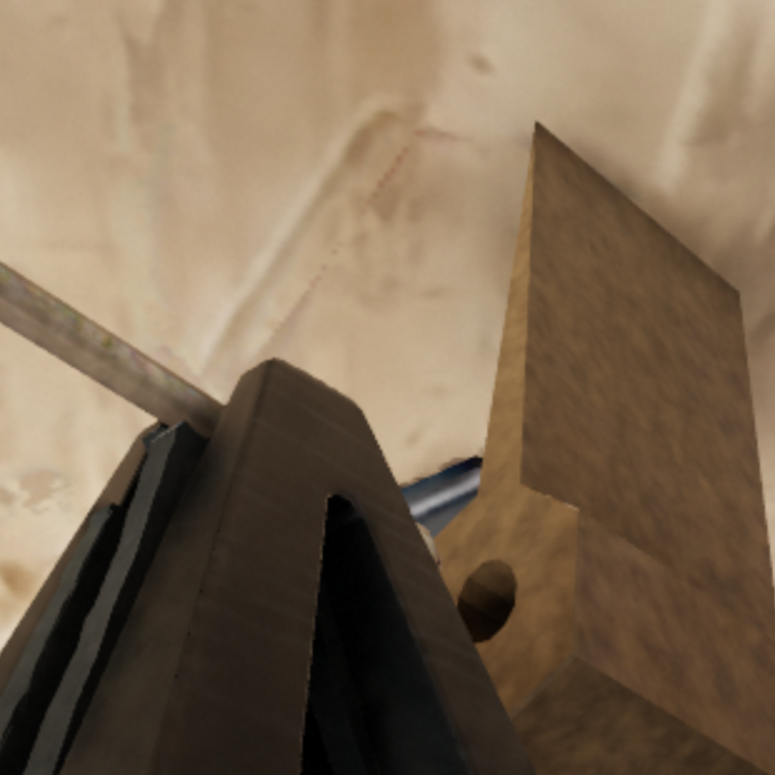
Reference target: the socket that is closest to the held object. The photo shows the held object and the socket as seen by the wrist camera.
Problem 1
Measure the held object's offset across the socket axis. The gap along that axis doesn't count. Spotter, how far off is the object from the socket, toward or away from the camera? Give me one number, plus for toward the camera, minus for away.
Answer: +9.2 mm
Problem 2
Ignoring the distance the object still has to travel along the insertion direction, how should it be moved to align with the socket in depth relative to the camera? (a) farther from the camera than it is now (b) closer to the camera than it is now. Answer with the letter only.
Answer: a
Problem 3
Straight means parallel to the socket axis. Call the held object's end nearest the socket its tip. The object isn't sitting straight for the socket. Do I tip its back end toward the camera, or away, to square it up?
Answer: Away
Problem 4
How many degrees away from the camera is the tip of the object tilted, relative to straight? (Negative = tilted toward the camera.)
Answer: 6°
